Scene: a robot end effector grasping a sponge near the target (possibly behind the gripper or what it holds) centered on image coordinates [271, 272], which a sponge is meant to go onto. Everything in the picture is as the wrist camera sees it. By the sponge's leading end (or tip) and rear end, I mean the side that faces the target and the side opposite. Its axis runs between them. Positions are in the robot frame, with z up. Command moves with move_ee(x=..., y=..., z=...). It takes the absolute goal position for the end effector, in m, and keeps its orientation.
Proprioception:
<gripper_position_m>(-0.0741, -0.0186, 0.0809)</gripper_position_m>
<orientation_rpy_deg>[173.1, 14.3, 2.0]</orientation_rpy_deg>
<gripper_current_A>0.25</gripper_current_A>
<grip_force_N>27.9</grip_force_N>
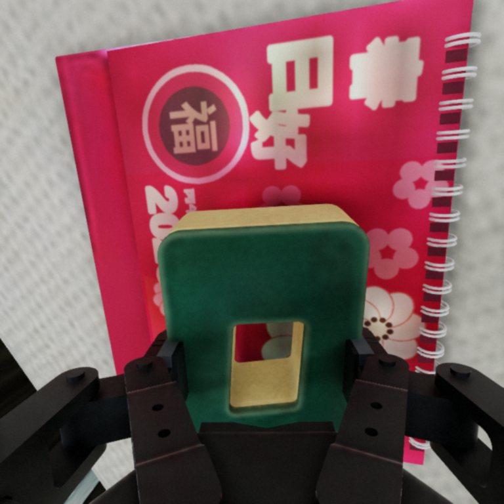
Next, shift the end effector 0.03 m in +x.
move_ee(x=-0.0441, y=-0.0186, z=0.0809)
